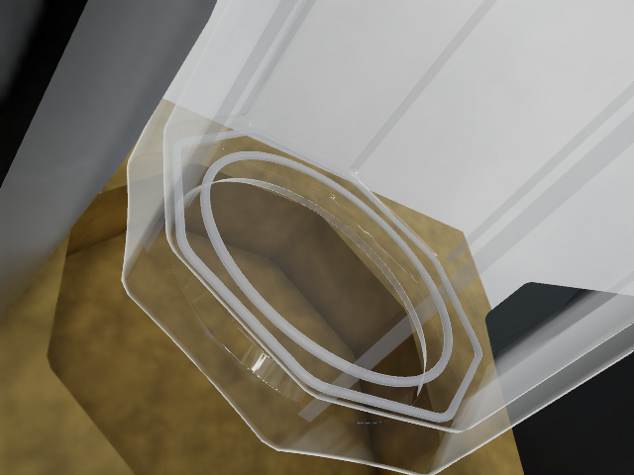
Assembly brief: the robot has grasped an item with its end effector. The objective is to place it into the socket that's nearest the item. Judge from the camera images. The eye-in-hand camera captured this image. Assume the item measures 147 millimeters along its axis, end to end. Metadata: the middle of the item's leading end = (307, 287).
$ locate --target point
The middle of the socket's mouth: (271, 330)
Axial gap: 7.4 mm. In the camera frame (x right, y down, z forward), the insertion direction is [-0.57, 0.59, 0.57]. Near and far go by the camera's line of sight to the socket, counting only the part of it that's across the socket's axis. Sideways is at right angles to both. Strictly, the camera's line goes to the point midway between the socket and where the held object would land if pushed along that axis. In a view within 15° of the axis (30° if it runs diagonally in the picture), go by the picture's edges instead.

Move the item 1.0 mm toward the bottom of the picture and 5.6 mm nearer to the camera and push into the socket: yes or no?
No. Tilt the item's rear end 3 deg toward the bottom of the picture and 7 deg nearer to the camera, pivoting on its leading end. Then make that move, and push it straight in.
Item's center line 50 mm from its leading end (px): (523, 46)
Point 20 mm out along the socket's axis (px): (342, 262)
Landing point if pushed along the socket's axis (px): (283, 310)
